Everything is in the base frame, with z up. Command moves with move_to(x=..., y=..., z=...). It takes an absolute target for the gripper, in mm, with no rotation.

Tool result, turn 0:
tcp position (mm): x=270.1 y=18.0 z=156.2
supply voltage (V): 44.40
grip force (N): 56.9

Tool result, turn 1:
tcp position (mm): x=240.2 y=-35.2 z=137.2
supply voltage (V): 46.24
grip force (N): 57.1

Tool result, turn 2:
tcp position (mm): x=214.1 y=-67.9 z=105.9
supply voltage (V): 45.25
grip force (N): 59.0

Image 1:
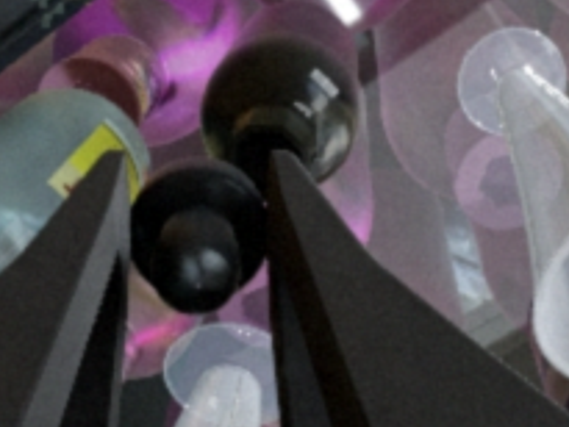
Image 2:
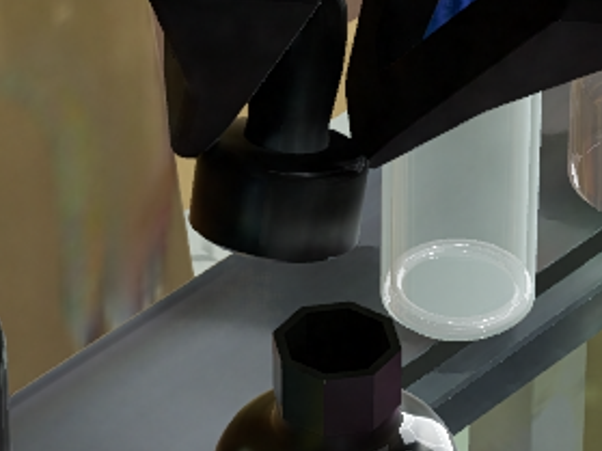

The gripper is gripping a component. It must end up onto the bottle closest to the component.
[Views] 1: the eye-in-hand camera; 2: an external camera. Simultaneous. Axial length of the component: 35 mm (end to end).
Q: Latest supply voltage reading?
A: 45.25 V
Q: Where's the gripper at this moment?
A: x=214.1 y=-67.9 z=105.9
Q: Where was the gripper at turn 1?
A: x=240.2 y=-35.2 z=137.2
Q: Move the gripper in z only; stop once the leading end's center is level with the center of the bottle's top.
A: move_to(x=214.1, y=-67.9, z=86.0)
